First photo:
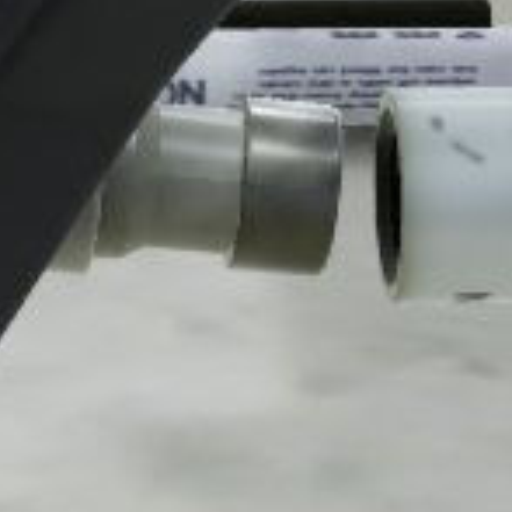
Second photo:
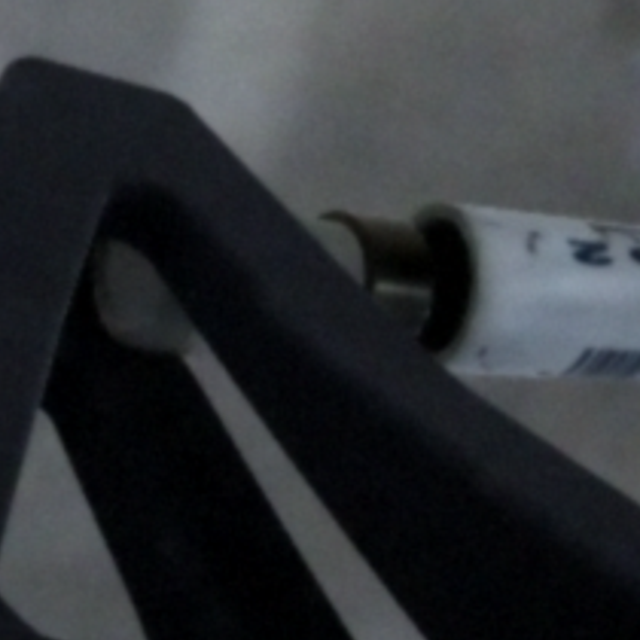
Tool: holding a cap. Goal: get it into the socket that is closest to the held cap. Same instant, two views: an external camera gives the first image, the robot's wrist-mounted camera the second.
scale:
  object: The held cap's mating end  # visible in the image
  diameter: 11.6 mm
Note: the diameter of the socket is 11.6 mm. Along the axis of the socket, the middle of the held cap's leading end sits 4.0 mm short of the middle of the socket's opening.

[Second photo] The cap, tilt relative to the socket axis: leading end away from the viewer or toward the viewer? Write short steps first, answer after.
If it were straight, the cap would be seen about 59° from end-on
It's seen about 52° from end-on
Its rear end leans 59 - 52 = 7° toward the viewer, so its leading end points away from the viewer
Final answer: Away

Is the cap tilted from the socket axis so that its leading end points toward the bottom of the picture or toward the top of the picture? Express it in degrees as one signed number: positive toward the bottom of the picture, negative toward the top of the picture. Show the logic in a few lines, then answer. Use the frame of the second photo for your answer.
Leading end at (390, 285)
20 mm back along its center line: (182, 265)
If it were straight, that would be at (169, 259)
The difference has a component of 4.2 px toward the bottom of the picture
At about 12.97 px/mm, that's 4.2 / 12.97 = 0.3 mm
Its rear end leans asin(0.3 / 20) = 1° that way, so its leading end points toward the top of the picture
Final answer: -1

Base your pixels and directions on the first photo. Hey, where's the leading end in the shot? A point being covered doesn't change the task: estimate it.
(328, 192)

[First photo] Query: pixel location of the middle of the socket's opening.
(387, 197)

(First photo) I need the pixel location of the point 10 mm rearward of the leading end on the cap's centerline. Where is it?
(178, 177)

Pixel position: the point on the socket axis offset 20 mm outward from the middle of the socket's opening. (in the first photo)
(85, 202)

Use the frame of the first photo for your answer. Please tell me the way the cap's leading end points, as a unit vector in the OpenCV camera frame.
[0.97, 0.09, 0.24]

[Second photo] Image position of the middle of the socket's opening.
(429, 285)

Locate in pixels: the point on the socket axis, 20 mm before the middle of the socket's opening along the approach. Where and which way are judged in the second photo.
(214, 261)

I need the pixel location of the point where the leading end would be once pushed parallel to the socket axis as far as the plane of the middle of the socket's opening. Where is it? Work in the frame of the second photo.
(431, 290)

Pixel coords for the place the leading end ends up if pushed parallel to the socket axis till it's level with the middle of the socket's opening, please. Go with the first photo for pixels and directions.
(388, 191)
